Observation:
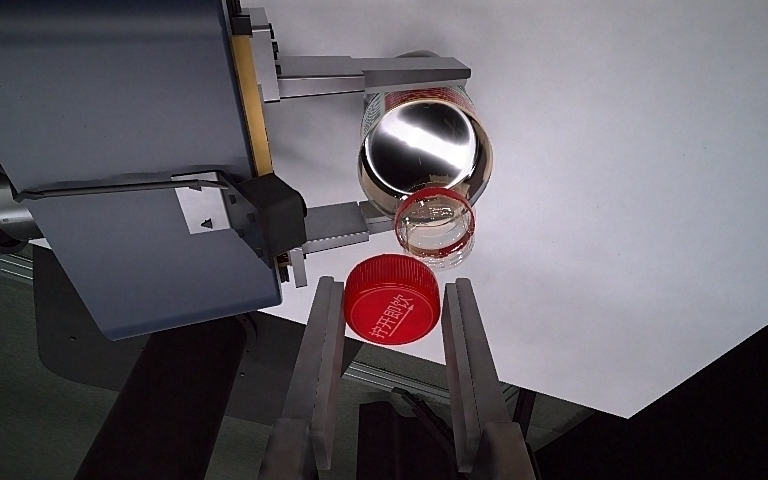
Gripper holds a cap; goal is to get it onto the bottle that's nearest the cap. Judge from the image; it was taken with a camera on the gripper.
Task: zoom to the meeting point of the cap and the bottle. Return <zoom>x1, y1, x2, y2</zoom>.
<zoom>290, 110, 570, 390</zoom>
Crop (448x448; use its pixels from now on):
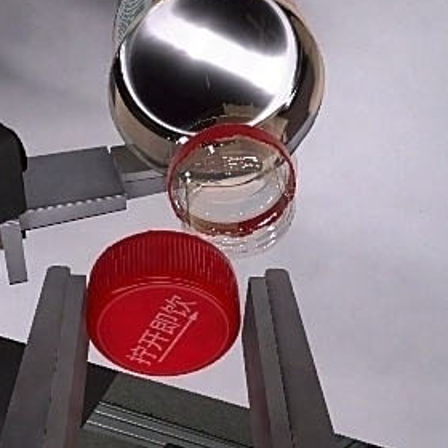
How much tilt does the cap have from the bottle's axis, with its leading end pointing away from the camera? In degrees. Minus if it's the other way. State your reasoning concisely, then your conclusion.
Leading end at (162, 284)
10 mm back along its center line: (162, 321)
If it were straight, that would be at (163, 321)
The difference has a component of 0.3 px further from the camera
At about 3.65 px/mm, that's 0.3 / 3.65 = 0.1 mm
Its tail end leans asin(0.1 / 10) = 1° that way, so its leading end points nearer to the camera
=> -1
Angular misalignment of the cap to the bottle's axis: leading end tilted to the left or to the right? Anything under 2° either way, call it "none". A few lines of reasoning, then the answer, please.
Leading end at (162, 284)
10 mm back along its center line: (162, 321)
If it were straight, that would be at (163, 321)
The difference has a component of 0.9 px to the left
At about 5.24 px/mm, that's 0.9 / 5.24 = 0.2 mm
Its tail end leans asin(0.2 / 10) = 1° that way, so its leading end points to the right
=> none
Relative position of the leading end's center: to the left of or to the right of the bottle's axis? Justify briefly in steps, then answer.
Leading end at (162, 284), bottle at (236, 218)
Gap along the axis ≈ 19.2 mm
Pushed straight on, it lands at (161, 225)
Its miss has a component of 75.8 px to the left
Scale that way ≈ 4.5 px/mm
Offset = 75.8 / 4.5 = 16.8 mm
=> Left
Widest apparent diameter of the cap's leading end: 148 px
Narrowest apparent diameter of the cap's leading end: 106 px
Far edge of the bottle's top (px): (238, 260)
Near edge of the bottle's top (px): (234, 171)
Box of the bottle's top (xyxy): [180, 172, 293, 260]
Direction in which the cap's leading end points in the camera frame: [0.01, -0.62, 0.79]
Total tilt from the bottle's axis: 1°
